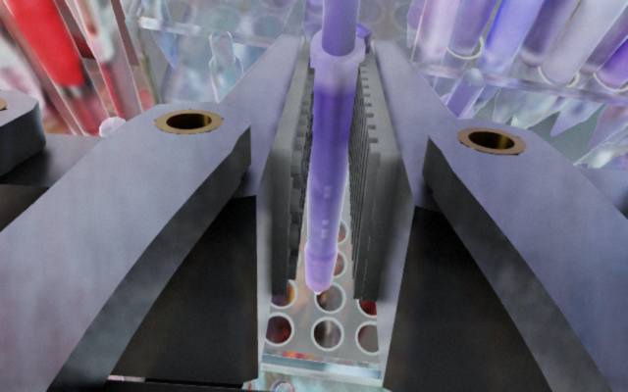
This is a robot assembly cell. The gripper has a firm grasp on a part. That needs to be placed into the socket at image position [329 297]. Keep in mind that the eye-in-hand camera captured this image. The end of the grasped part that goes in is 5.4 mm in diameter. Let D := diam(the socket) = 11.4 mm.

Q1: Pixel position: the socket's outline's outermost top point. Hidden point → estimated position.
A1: [329, 283]
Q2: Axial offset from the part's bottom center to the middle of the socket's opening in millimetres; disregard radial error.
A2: Unclear when looking along the axis: roughly 0 to 20 mm. A side view would help.
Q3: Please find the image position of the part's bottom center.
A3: [317, 293]
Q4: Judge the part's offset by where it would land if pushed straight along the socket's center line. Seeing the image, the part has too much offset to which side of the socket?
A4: The left
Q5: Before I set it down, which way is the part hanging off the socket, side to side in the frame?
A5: Left
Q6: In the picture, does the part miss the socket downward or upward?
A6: It misses upward in the picture.
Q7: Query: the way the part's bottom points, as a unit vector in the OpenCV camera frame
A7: [-0.02, 0.51, 0.86]
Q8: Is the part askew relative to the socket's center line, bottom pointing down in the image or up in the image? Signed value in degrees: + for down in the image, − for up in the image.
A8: 7
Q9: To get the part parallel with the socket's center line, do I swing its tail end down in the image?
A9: Yes
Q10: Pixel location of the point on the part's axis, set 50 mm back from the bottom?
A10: [321, 241]
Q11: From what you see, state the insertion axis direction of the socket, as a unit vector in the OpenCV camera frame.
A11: [-0.10, 0.39, 0.91]
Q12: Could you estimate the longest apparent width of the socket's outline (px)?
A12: 28 px
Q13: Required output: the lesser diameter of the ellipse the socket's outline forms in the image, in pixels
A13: 27 px
